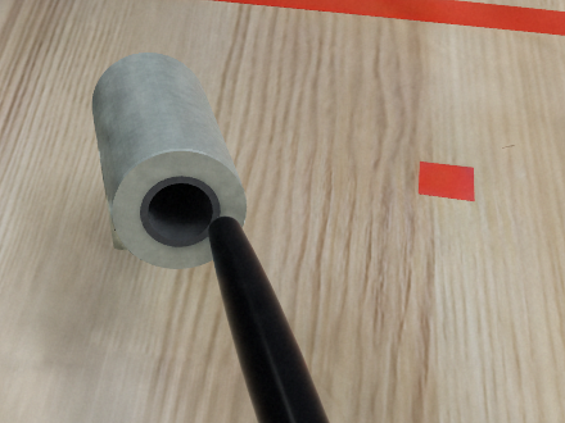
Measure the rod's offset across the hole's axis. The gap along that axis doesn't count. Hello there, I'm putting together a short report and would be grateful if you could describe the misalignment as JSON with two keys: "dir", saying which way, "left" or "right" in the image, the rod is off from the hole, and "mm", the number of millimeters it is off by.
{"dir": "right", "mm": 8}
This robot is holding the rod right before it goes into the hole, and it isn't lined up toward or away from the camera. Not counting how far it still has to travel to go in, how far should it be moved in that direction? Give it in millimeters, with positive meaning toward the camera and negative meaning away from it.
-2 mm
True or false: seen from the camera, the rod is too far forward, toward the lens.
True
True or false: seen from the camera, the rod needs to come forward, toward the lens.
False
